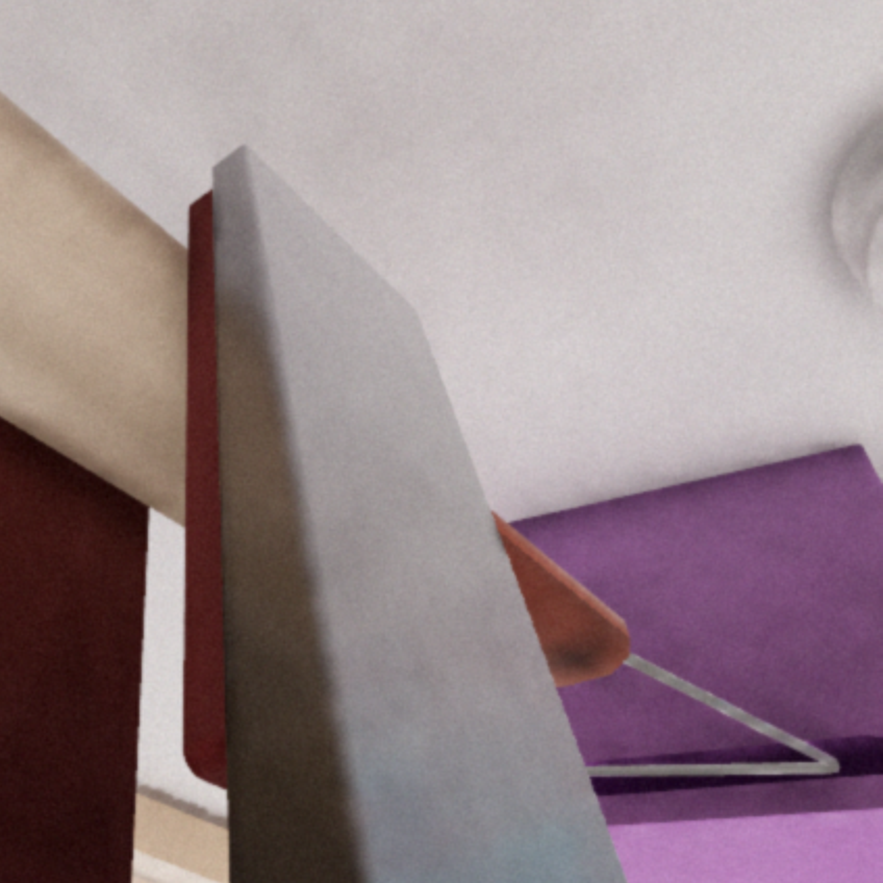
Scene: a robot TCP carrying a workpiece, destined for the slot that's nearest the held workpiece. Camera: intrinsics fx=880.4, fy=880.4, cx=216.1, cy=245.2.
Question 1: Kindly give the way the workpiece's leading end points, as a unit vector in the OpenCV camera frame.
[0.66, 0.57, 0.48]
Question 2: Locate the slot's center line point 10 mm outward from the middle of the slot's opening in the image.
(704, 735)
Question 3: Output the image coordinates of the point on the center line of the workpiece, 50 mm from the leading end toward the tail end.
(516, 652)
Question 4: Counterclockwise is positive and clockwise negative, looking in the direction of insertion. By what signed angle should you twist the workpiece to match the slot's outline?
+6.6°
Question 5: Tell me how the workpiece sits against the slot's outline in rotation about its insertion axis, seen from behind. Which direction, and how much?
Clockwise, 6.6 degrees
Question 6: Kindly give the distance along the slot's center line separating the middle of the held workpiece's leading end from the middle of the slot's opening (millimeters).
8.2 mm
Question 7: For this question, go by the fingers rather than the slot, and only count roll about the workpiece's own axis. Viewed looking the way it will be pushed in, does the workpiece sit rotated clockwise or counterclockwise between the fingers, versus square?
clockwise
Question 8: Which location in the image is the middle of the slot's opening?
(724, 767)
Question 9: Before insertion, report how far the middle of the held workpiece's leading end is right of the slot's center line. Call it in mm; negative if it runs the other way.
-5.0
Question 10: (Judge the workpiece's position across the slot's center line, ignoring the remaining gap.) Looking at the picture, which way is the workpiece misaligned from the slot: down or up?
Down
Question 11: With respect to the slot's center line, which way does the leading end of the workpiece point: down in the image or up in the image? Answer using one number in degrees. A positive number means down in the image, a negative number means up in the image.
-7.1
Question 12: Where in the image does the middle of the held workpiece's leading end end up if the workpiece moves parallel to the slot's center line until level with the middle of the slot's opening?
(701, 796)
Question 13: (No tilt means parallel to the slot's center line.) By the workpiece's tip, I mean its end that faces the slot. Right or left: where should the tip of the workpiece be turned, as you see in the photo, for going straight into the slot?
left
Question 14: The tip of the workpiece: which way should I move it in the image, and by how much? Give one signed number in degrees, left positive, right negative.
8.9°
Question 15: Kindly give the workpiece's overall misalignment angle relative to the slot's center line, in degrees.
11.5°
